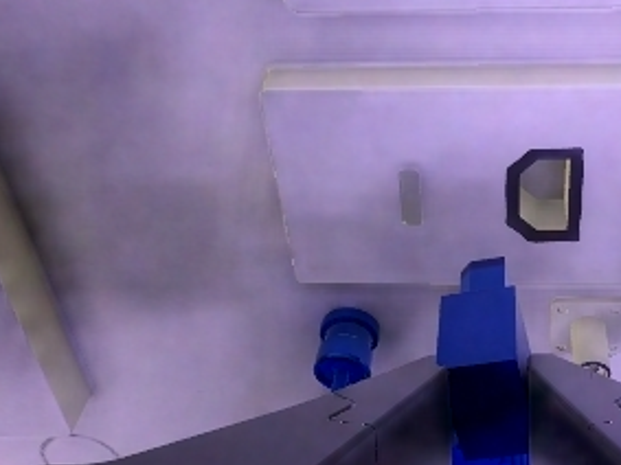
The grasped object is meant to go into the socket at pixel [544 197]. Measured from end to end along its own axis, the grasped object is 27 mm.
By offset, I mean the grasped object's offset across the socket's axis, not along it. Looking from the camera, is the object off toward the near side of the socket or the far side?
Near side

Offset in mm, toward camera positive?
3.2 mm

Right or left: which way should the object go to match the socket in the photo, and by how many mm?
Right, 10.2 mm

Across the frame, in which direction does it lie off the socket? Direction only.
left

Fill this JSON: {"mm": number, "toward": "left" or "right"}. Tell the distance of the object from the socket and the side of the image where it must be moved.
{"mm": 10.2, "toward": "right"}
